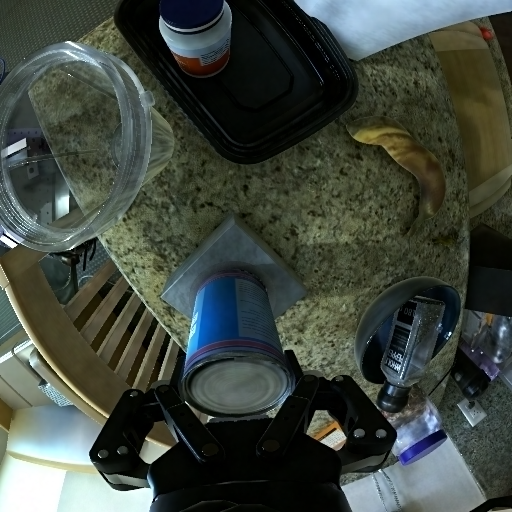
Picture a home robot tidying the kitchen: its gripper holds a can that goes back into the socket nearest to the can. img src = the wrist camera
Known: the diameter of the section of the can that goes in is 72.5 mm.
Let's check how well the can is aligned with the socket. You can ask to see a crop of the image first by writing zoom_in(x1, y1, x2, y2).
zoom_in(130, 190, 350, 410)
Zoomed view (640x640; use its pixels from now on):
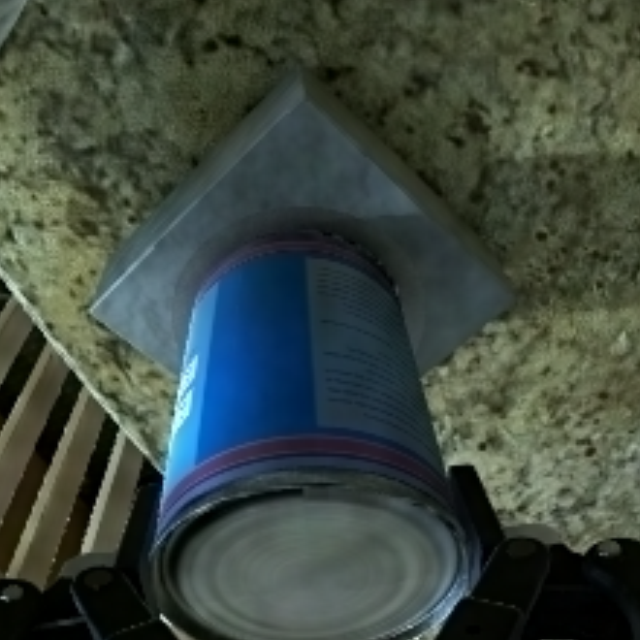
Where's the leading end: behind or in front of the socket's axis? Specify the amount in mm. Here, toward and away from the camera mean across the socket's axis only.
in front, 3.6 mm
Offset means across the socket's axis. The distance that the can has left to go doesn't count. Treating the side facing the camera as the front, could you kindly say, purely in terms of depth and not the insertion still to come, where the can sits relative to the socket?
In front of it
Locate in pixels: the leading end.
x=297, y=321
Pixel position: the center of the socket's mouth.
x=299, y=322
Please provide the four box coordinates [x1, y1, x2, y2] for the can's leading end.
[194, 230, 398, 399]
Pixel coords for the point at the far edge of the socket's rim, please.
x=304, y=401
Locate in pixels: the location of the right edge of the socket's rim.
x=402, y=315
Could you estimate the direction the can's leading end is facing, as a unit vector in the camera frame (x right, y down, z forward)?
[-0.11, -0.40, 0.91]
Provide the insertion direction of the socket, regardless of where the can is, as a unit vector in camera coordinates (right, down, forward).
[-0.12, -0.41, 0.91]
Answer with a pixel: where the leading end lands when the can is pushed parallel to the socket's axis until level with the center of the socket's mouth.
x=296, y=314
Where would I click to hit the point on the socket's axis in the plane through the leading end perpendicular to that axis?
x=299, y=329
